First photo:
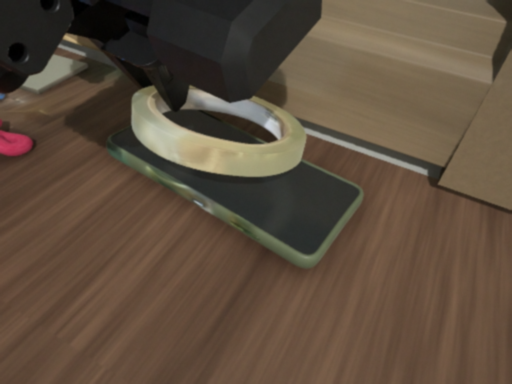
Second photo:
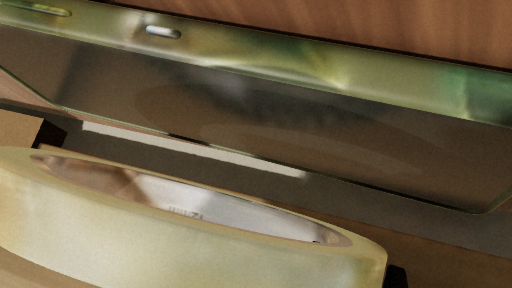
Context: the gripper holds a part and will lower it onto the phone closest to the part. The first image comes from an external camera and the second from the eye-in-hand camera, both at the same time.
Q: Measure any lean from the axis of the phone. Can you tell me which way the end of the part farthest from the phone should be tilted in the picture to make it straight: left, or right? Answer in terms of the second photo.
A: Left
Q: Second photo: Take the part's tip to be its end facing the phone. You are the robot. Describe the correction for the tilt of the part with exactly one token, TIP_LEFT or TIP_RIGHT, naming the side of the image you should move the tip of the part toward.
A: TIP_RIGHT
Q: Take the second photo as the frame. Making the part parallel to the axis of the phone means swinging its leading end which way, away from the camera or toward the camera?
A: Away
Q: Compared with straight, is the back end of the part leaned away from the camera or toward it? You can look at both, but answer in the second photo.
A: Away from the camera
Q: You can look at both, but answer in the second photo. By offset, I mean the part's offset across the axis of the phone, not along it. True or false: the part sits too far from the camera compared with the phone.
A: False
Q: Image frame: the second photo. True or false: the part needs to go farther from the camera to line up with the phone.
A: True
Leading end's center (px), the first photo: (220, 135)
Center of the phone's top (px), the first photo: (231, 162)
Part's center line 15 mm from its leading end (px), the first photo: (224, 112)
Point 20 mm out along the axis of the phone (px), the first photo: (233, 137)
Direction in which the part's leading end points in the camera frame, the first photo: [-0.21, 0.83, 0.51]
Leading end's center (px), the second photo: (194, 192)
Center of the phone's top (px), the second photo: (217, 118)
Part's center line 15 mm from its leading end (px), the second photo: (179, 248)
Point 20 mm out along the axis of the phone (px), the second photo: (194, 183)
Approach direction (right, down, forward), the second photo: [0.30, -0.92, 0.26]
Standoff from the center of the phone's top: 0.0236 m
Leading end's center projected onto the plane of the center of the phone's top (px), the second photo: (222, 111)
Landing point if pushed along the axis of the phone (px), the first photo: (219, 165)
